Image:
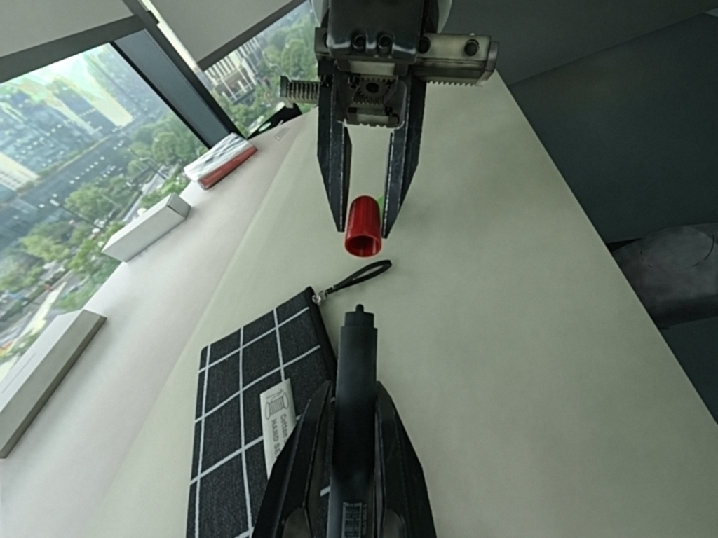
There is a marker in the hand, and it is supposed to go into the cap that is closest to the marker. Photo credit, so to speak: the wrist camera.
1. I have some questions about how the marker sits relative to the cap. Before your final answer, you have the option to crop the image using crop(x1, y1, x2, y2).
crop(240, 230, 480, 470)
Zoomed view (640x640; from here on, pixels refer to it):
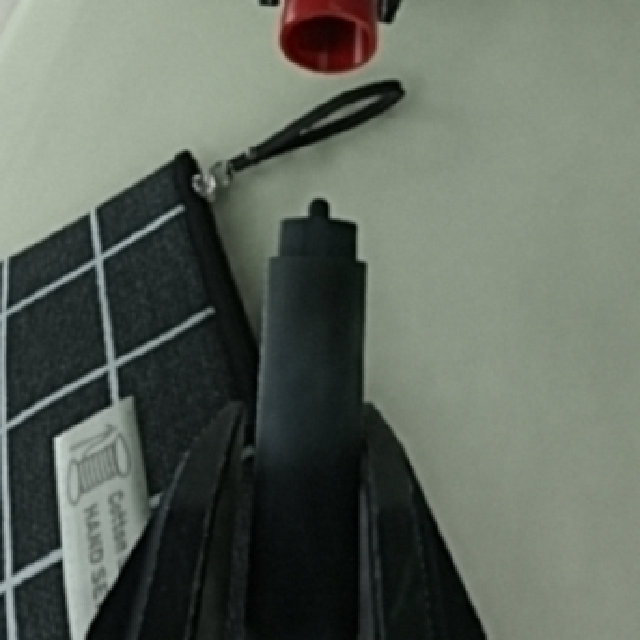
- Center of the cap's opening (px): (327, 44)
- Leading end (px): (319, 197)
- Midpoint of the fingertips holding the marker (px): (311, 403)
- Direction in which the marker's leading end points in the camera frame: [0.04, -0.94, 0.33]
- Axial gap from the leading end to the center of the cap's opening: 24.3 mm
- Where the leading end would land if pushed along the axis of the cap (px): (324, 96)
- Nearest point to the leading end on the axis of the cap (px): (322, 152)
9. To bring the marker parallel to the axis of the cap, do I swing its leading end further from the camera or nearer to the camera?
Further
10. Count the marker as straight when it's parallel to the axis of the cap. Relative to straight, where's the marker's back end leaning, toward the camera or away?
It's leaning away from the camera.
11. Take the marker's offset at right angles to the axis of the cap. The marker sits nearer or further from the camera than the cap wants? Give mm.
Further, 17.6 mm.
